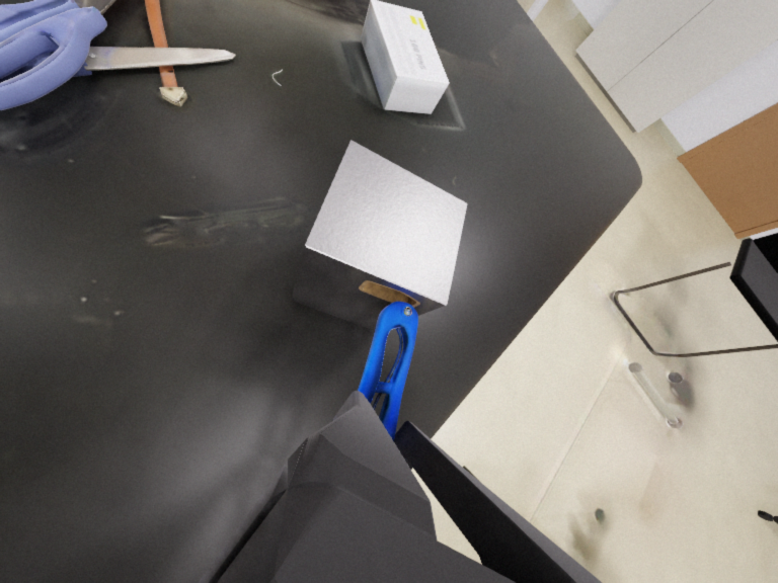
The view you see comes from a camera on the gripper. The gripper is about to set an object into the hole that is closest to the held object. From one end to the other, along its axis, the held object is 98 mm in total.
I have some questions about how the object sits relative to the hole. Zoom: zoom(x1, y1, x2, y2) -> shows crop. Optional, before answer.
zoom(330, 230, 540, 440)
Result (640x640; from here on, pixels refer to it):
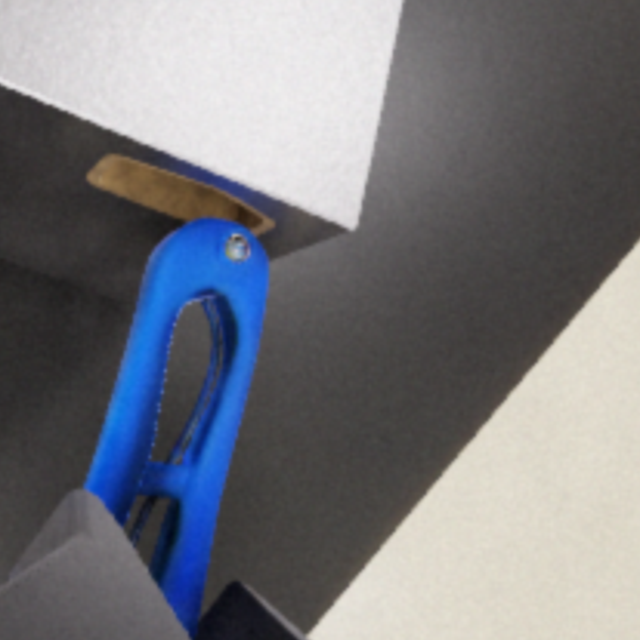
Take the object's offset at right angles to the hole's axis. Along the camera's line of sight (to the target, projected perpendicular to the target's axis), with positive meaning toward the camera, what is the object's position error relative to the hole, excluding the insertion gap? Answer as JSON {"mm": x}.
{"mm": -2}
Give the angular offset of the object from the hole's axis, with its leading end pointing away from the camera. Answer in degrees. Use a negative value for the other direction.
-1
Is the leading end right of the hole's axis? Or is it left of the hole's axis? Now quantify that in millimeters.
right, 7 mm
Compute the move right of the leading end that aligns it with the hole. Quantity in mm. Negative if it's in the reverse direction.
-7
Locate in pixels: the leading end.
[223, 224]
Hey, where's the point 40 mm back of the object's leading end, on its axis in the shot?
[151, 497]
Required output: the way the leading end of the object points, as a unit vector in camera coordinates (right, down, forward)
[0.26, -0.91, 0.34]
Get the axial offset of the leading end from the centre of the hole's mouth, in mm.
1 mm
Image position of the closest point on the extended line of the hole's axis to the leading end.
[180, 207]
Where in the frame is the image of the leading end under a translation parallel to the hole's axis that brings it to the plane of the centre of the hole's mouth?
[225, 216]
